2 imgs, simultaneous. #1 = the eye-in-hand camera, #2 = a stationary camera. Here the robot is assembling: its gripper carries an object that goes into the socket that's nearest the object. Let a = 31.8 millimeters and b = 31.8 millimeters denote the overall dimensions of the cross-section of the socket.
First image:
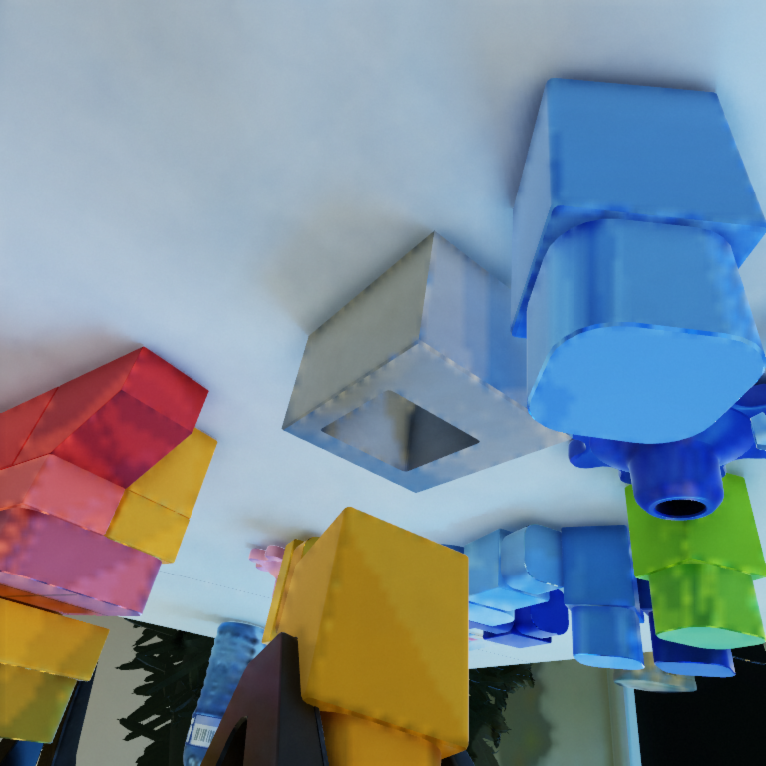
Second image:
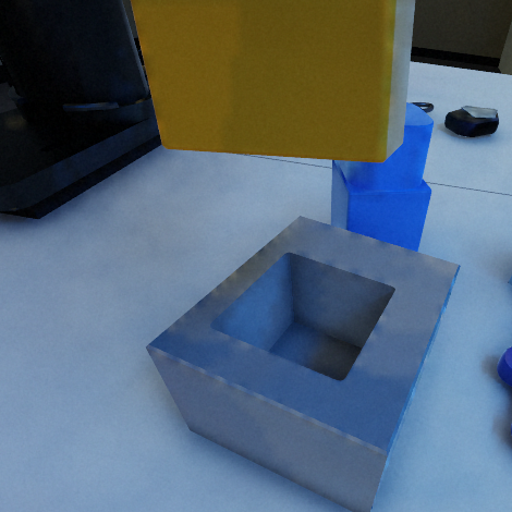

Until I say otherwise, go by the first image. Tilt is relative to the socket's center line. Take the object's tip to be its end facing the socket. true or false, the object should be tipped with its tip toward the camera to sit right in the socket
true

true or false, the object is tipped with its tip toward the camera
false

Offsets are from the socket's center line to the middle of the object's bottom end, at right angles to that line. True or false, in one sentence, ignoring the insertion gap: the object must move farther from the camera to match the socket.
True, it must move farther from the camera.

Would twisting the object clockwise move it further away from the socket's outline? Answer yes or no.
No

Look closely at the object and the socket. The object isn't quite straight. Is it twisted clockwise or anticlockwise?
anticlockwise

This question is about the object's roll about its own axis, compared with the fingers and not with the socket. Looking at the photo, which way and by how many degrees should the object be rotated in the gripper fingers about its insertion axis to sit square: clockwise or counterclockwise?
clockwise, 9.7°

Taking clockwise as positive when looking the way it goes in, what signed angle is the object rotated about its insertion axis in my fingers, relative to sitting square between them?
-9.7°
